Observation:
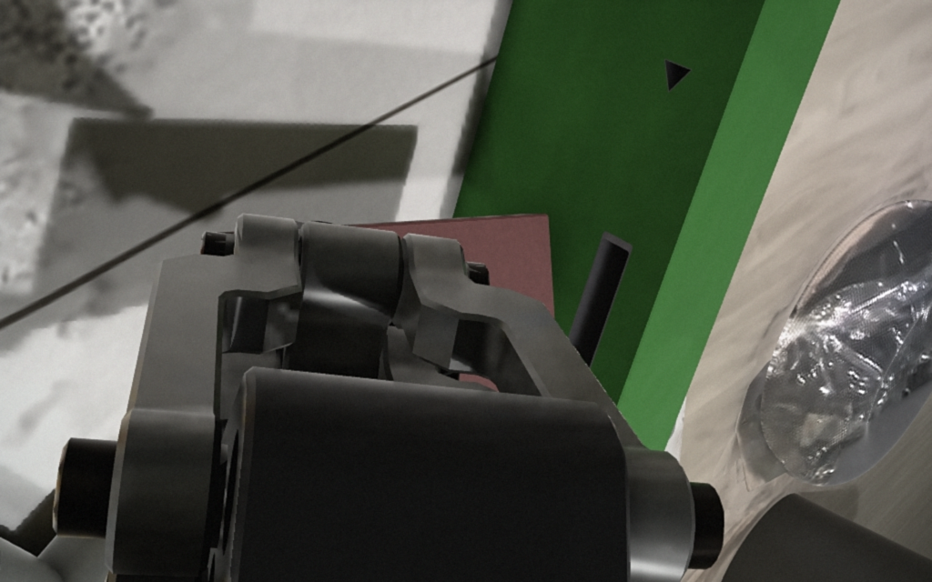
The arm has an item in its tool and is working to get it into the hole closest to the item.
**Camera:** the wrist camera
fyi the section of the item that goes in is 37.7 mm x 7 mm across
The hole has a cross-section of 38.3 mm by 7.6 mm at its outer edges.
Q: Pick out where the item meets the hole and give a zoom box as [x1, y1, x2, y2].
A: [370, 150, 750, 530]
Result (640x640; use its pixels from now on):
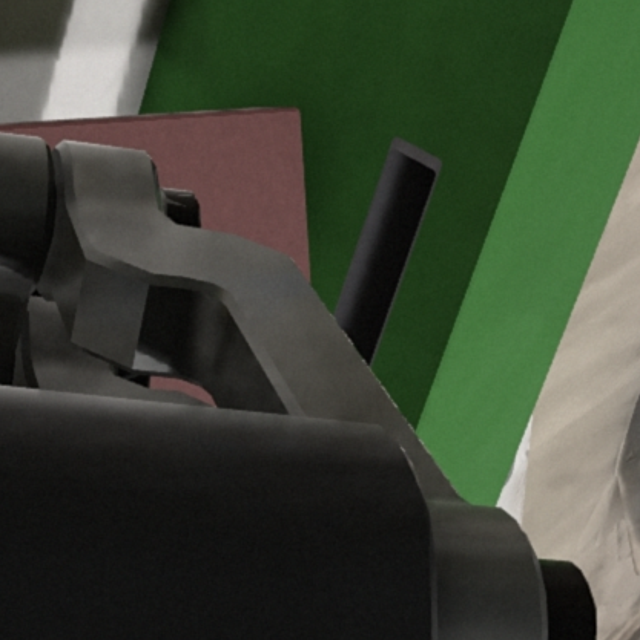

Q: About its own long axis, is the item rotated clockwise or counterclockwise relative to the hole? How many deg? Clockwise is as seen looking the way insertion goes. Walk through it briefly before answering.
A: Across its leading end, its midline runs from (280, 106) to (297, 384)
Matched to the hole, that would run from (330, 118) to (250, 367)
So it's rolled about 25° counterclockwise
Answer: 25 degrees counterclockwise
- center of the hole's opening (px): (370, 287)
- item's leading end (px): (289, 246)
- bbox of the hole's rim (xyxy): [308, 147, 437, 422]
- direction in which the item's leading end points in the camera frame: [0.66, -0.12, 0.74]
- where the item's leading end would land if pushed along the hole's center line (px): (360, 232)
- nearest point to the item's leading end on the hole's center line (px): (299, 304)
